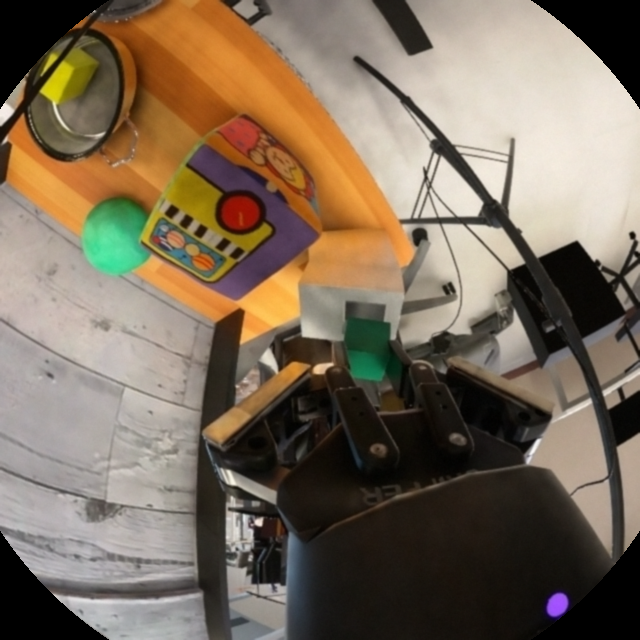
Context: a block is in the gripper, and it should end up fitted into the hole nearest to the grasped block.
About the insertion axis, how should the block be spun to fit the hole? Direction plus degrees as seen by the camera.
CCW 3.0°
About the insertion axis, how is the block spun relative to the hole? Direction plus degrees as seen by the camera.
CW 3.0°
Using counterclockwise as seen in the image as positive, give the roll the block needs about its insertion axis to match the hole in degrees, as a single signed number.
3.0
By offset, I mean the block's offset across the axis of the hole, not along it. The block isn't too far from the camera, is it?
Yes, it is.
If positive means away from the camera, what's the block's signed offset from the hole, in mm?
+8.8 mm
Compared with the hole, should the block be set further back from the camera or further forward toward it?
Further forward
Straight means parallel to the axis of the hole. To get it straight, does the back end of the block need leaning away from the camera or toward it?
Toward the camera
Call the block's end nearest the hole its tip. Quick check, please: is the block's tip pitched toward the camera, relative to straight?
Yes
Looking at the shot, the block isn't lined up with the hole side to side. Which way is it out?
Right
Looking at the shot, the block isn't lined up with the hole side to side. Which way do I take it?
Left
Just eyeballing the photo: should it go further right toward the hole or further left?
It should go further left.
